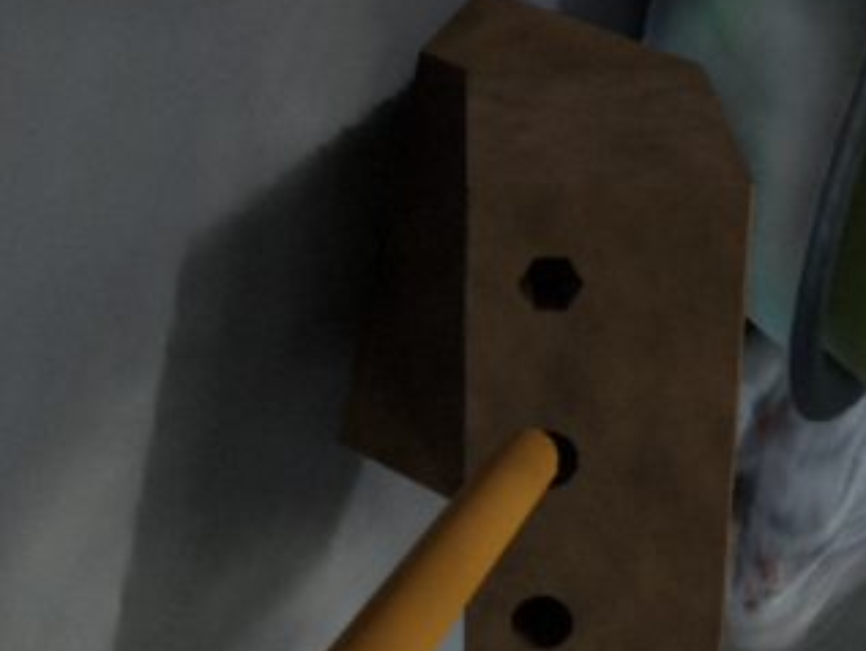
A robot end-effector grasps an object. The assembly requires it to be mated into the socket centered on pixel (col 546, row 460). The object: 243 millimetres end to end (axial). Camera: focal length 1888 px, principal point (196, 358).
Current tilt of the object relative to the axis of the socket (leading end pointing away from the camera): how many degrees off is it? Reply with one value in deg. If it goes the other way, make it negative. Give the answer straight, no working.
6
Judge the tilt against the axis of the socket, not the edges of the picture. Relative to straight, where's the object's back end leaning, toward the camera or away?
It's leaning toward the camera.
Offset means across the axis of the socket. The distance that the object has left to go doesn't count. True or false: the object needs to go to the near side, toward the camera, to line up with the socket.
False
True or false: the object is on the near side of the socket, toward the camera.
True
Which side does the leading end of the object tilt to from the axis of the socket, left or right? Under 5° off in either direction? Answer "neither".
Right
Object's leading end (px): (531, 452)
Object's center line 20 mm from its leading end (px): (473, 529)
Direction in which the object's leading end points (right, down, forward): [0.42, -0.31, 0.85]
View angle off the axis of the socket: 27°
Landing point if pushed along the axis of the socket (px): (522, 319)
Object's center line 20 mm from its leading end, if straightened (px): (538, 549)
